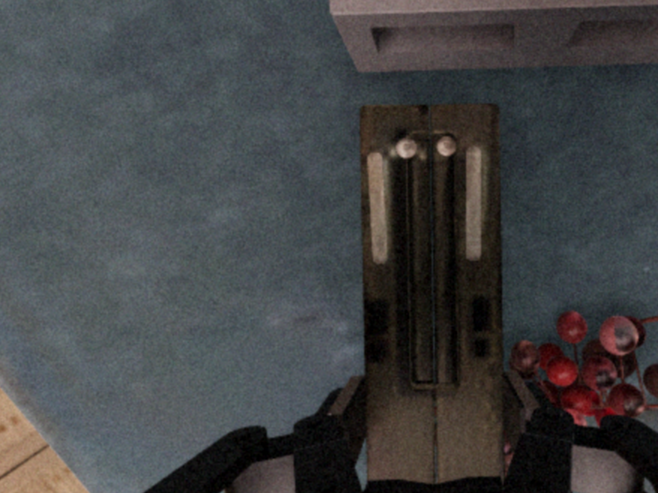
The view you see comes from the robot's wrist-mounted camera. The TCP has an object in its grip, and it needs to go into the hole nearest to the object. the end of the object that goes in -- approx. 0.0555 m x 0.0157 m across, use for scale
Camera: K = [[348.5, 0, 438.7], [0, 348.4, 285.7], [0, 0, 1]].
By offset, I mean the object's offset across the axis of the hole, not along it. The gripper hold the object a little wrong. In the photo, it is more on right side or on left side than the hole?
Left side
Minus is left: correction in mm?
7 mm
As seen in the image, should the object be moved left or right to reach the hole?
Right
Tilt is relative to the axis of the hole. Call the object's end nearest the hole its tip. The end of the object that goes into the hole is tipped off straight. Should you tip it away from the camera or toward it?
toward
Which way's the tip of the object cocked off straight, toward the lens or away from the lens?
Away
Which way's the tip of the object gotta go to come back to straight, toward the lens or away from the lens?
Toward
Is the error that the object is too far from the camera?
Yes
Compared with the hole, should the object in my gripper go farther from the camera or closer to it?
It should go closer to the camera.
